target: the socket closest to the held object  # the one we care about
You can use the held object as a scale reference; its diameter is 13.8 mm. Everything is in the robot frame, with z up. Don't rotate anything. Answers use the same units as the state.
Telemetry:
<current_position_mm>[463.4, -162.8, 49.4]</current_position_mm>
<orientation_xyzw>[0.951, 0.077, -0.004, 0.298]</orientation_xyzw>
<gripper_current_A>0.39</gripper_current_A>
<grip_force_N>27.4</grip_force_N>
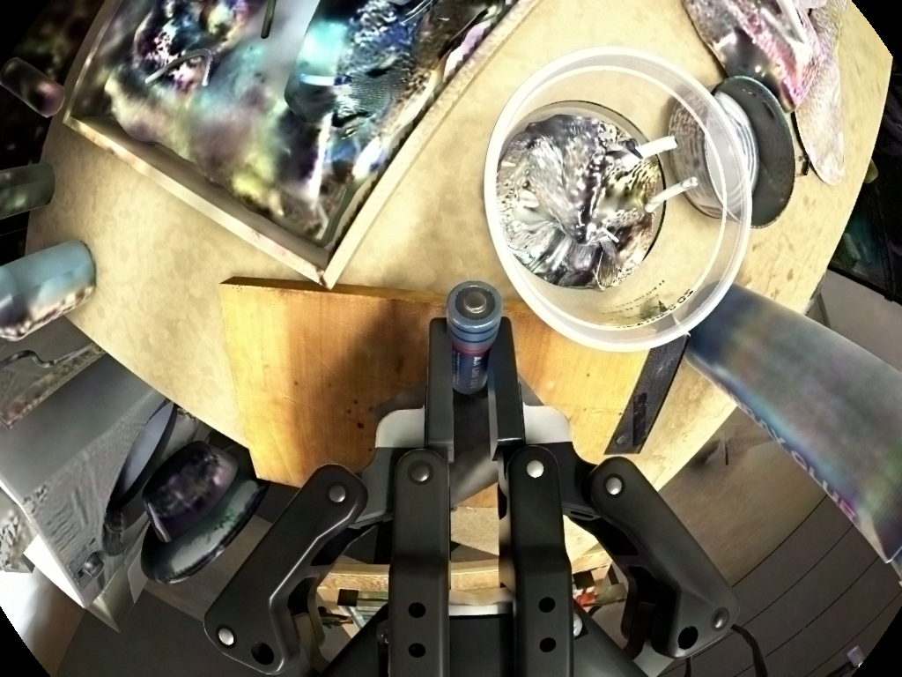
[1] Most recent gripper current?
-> 0.39 A
